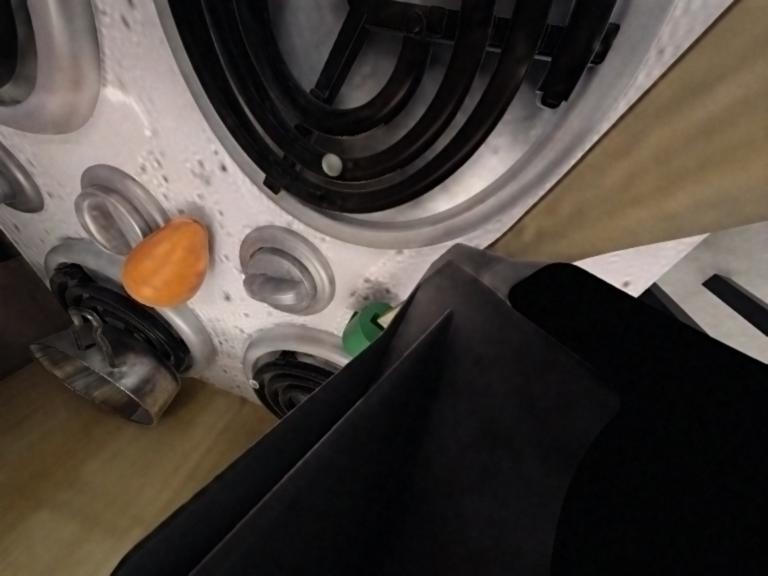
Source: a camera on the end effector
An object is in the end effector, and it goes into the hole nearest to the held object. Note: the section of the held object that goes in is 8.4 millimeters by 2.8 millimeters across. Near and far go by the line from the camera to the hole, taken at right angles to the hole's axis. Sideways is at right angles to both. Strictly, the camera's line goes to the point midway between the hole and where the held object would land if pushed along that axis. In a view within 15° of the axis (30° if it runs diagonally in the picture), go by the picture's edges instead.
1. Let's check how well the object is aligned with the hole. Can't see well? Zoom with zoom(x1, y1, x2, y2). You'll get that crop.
zoom(330, 270, 430, 370)
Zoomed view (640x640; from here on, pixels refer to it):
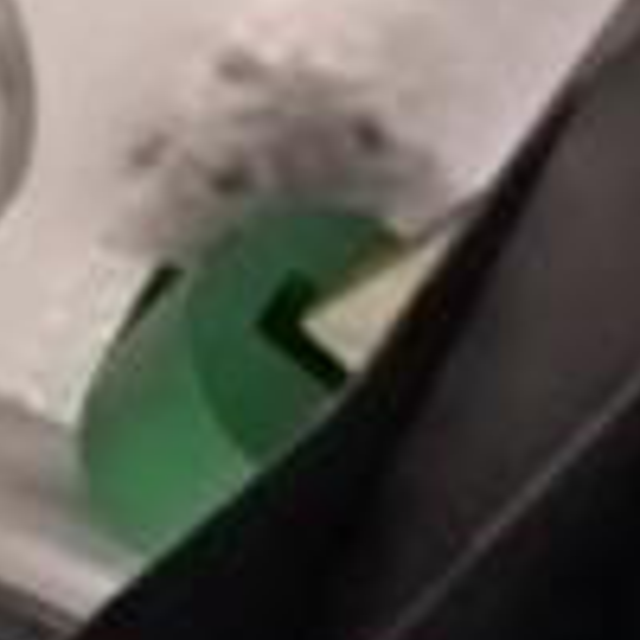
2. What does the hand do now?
Tilt the object's rear end 3 degrees toward the top of the picture and 8 degrees away from the viewer, pivoting on its leading end. Roll it 6 degrees anticlockwise, as seen from its rear end. Then push it straight in.
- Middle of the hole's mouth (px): (337, 348)
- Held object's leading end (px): (349, 345)
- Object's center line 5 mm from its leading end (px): (378, 330)
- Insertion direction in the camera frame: [-0.43, 0.43, 0.79]
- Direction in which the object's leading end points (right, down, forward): [-0.37, 0.32, 0.87]
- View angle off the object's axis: 25 degrees
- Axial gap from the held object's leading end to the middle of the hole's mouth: 1.4 mm
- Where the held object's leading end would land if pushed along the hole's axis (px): (341, 352)
